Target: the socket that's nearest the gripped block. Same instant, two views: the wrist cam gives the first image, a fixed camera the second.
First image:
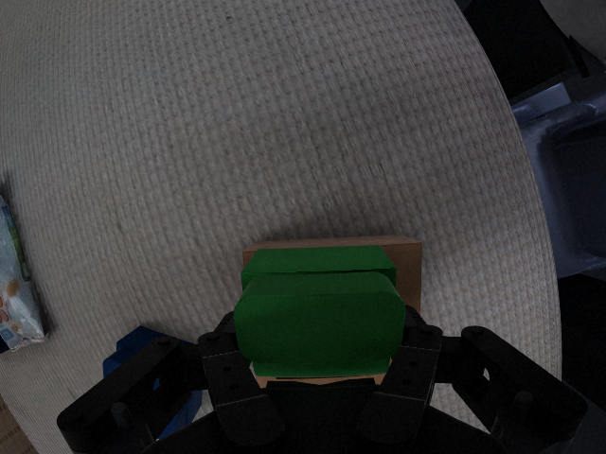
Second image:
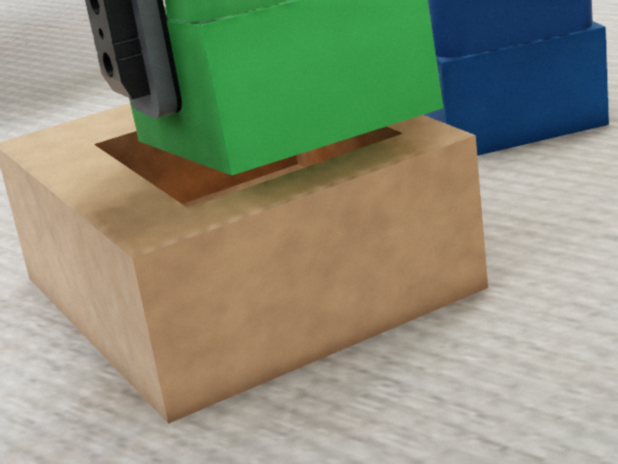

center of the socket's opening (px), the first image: [328, 330]
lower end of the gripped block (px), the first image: [320, 303]
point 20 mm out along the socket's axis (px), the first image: [329, 345]
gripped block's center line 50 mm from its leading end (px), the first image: [320, 356]
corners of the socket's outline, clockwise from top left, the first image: [266, 277], [385, 272], [382, 373], [275, 379]
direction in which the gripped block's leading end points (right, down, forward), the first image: [0.05, -0.19, 0.98]
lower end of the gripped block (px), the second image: [285, 125]
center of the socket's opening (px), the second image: [242, 139]
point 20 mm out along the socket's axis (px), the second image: [231, 72]
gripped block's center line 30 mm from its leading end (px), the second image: [264, 16]
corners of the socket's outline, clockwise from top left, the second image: [93, 144], [286, 84], [403, 133], [188, 208]
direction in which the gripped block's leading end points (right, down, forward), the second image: [0.18, 0.93, 0.31]
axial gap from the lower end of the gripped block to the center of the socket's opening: 7.9 mm
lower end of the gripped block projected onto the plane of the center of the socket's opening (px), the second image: [289, 152]
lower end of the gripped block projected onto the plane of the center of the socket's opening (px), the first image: [319, 298]

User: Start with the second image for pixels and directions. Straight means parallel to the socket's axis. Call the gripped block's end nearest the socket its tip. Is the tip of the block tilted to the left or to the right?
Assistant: The tip is tilted to the right.

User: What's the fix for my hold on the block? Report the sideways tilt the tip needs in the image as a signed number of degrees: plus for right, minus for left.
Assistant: -2°

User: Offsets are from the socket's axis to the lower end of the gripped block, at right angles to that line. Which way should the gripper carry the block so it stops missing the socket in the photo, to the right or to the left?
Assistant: It should carry it to the left.

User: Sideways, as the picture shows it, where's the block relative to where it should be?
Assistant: Too far right

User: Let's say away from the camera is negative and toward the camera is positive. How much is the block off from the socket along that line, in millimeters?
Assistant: +16.1 mm

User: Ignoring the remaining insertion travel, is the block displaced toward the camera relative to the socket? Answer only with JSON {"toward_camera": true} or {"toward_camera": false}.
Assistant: {"toward_camera": true}

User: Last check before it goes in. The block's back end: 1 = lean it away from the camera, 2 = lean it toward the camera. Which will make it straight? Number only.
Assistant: 2

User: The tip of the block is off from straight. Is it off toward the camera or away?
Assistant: toward

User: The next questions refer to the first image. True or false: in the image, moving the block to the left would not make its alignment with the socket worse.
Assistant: False

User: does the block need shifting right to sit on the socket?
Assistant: yes
